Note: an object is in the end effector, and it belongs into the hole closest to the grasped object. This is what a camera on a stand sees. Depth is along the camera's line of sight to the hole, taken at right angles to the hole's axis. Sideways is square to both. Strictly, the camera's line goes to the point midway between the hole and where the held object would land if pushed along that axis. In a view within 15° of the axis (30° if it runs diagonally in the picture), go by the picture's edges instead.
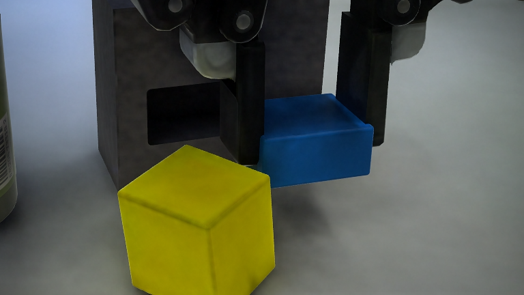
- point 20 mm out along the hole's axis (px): (226, 139)
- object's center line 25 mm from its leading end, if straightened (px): (312, 157)
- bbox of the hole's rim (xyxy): [146, 76, 263, 146]
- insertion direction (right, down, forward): [-0.36, -0.46, 0.81]
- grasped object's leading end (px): (280, 120)
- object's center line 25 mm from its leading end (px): (313, 152)

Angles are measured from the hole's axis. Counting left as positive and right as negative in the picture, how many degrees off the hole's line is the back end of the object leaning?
-2°

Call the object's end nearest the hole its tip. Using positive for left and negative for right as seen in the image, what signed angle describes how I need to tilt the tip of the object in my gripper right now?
-2°

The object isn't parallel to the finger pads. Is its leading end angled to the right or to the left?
left

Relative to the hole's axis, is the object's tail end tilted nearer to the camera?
yes

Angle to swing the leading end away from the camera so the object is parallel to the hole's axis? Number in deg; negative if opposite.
-3
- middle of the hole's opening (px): (206, 110)
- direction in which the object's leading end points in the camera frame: [-0.37, -0.40, 0.84]

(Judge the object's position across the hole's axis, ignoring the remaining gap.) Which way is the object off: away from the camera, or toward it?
away
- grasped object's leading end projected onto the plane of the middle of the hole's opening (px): (267, 105)
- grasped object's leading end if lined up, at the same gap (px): (217, 126)
